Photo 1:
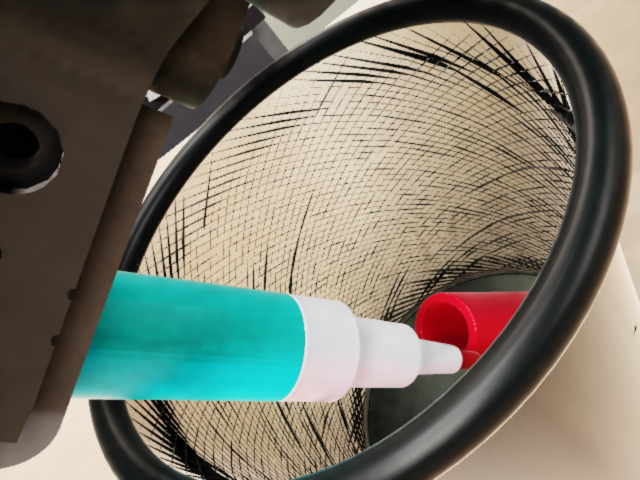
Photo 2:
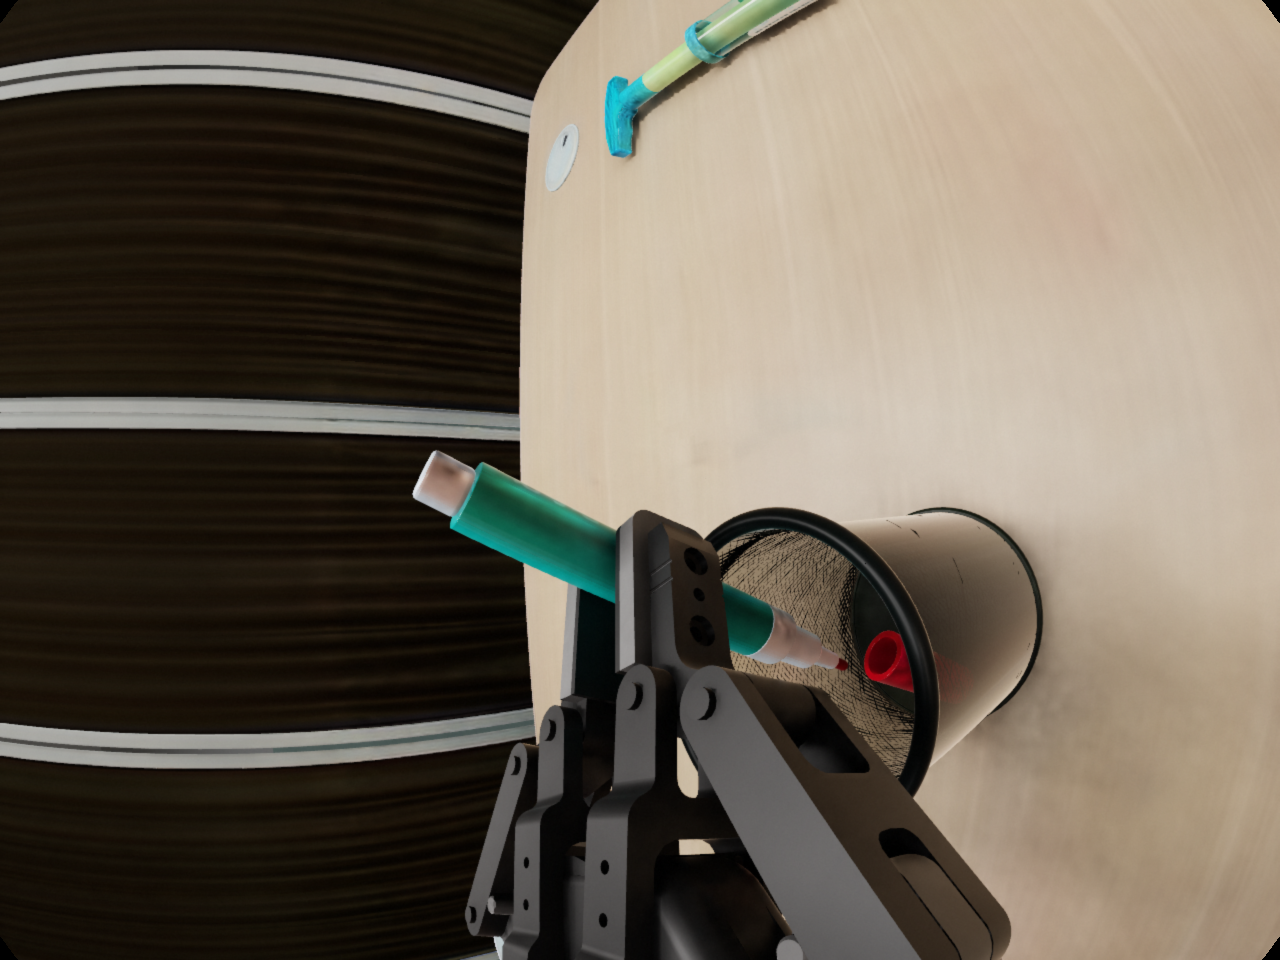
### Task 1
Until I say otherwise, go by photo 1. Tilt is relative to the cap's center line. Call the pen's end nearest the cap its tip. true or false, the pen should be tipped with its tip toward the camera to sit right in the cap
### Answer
false
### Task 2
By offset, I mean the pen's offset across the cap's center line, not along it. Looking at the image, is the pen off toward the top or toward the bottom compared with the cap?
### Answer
It's off toward the bottom of the image.
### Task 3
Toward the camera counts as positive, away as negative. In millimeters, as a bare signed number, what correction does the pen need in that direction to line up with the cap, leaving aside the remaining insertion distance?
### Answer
-10.2
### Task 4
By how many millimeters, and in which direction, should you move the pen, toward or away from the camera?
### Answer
10.2 mm away from the camera
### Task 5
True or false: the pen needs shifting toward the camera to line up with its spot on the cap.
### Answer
False
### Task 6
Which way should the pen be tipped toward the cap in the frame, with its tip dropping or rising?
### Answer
rising
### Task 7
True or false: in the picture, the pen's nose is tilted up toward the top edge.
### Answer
False
